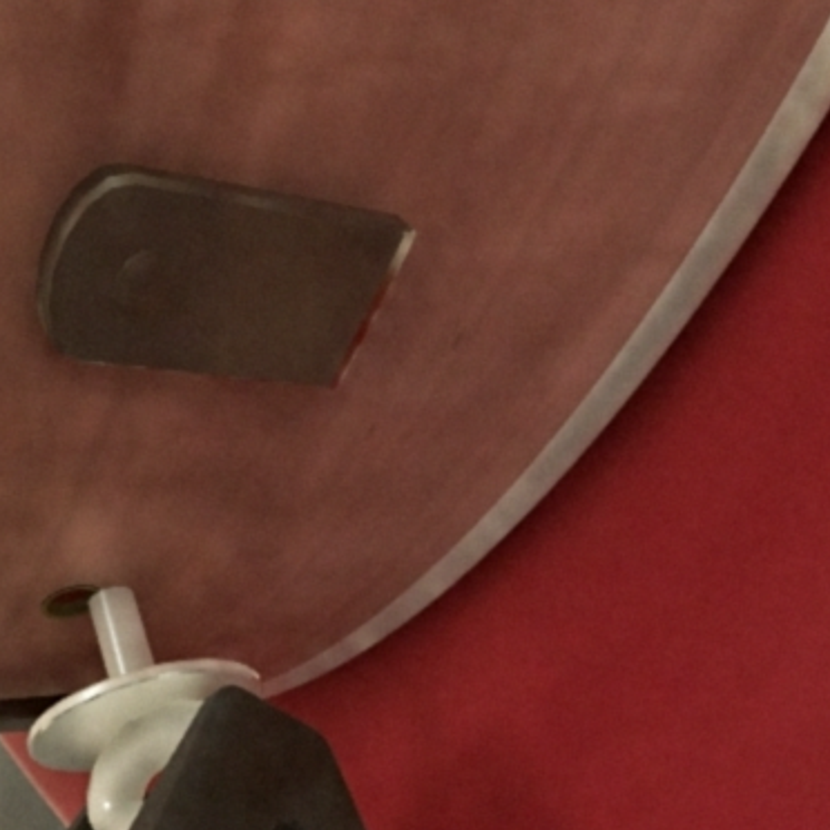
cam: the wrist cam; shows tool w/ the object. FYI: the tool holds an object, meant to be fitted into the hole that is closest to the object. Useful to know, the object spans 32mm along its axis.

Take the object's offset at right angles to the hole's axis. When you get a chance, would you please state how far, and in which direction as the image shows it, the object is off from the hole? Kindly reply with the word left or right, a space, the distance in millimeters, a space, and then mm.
right 4.6 mm
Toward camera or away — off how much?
1.7 mm toward the camera.
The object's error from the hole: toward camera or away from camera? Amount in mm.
Toward camera, 1.7 mm.
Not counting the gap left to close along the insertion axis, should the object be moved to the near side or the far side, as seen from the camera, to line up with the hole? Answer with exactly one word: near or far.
far
